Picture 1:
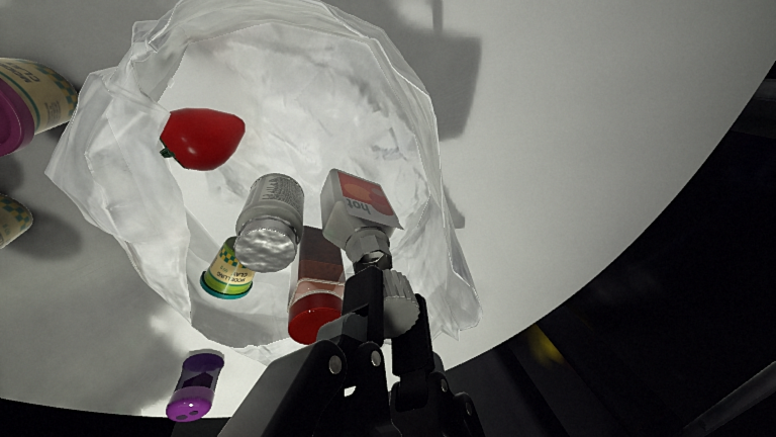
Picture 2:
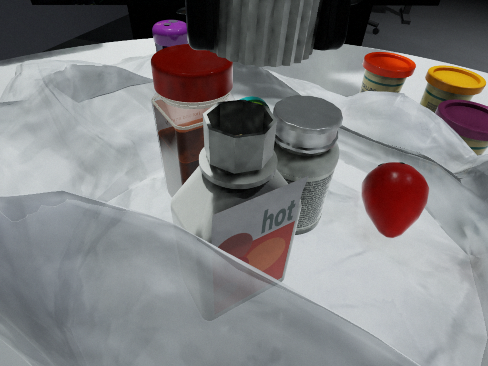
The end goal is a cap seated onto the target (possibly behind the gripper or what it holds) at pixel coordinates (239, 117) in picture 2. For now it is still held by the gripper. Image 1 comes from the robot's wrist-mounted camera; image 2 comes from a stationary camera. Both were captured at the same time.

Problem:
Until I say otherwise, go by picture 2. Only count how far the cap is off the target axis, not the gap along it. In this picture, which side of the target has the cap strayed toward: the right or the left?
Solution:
It has strayed toward the right.
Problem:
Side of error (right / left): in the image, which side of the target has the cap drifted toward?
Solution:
Right
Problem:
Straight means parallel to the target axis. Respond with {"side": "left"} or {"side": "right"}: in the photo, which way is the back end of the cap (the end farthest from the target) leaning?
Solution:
{"side": "right"}
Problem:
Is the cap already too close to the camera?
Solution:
Yes
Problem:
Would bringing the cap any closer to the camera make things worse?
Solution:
Yes
